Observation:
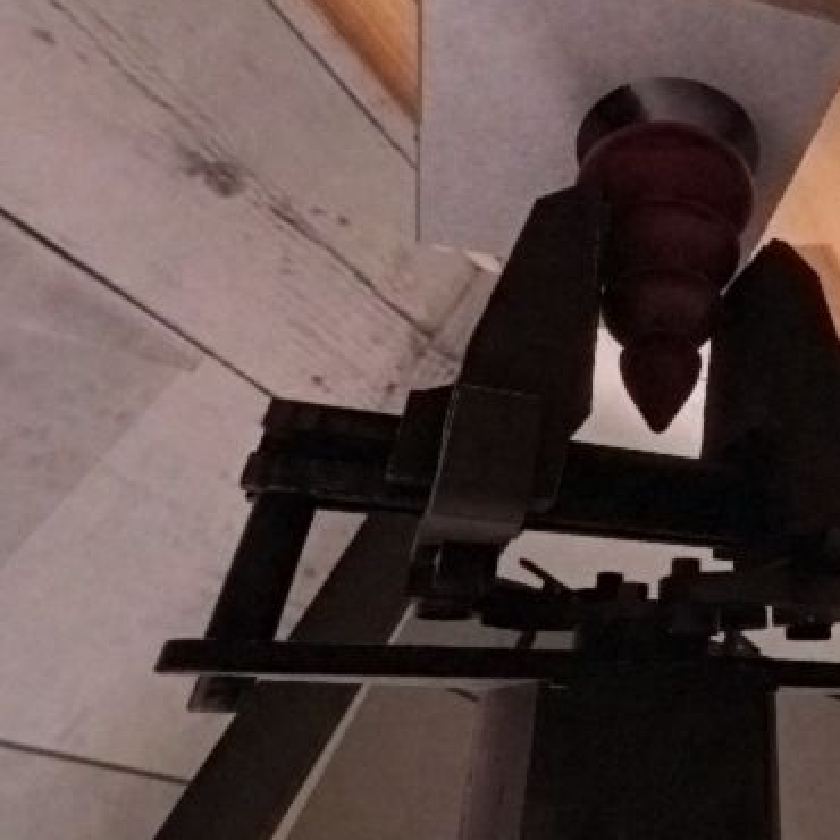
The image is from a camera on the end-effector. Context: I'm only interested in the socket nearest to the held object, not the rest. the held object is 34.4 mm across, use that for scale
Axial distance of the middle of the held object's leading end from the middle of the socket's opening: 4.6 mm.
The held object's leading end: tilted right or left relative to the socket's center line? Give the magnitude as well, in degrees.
1° right

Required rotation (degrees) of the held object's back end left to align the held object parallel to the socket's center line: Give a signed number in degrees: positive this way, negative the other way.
-1

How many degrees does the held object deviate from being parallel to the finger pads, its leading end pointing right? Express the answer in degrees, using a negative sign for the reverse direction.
-1

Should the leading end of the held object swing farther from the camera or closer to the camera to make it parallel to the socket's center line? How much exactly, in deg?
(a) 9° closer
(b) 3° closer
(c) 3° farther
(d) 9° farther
d
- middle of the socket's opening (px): (668, 156)
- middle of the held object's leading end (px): (666, 170)
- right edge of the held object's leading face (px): (742, 172)
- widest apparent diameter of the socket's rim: 184 px
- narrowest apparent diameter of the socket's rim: 143 px
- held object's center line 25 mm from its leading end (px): (662, 279)
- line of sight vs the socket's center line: 39°
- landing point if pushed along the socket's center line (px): (666, 155)
